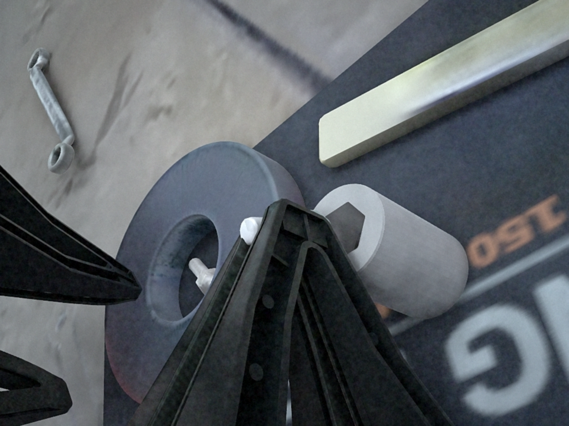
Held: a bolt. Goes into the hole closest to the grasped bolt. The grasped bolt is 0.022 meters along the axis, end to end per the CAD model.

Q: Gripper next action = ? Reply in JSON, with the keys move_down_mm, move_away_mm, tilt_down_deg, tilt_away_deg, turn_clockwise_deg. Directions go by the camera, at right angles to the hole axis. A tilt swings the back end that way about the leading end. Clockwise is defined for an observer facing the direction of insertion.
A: {"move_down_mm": -2.1, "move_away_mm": -3.8, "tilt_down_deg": -18, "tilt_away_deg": 6, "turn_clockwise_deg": 0}
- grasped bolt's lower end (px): (318, 231)
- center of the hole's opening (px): (340, 231)
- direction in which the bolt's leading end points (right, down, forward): [0.73, 0.01, 0.68]
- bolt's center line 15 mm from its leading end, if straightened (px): (273, 209)
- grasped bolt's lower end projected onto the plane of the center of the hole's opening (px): (326, 234)
